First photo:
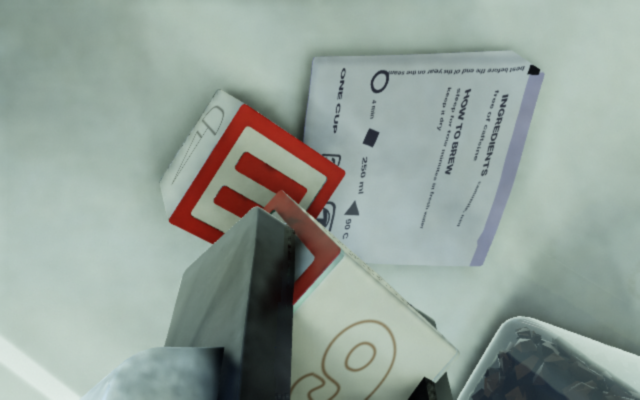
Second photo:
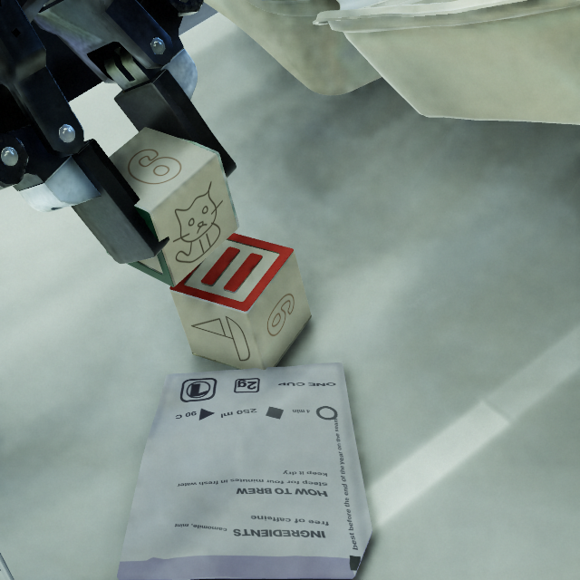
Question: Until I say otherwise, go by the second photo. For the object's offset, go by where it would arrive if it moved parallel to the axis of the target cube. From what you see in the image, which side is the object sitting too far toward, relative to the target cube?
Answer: The left

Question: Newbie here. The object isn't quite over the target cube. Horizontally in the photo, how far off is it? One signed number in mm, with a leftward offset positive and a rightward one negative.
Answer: +14.3 mm

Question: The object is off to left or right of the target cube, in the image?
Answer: Left

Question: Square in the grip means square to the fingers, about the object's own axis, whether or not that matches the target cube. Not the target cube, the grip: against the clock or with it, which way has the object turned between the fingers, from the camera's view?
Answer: with

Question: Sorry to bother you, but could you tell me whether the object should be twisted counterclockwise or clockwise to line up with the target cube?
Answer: Counterclockwise

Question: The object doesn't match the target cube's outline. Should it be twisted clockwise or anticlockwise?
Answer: anticlockwise

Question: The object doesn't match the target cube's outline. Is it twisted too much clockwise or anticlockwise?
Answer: clockwise
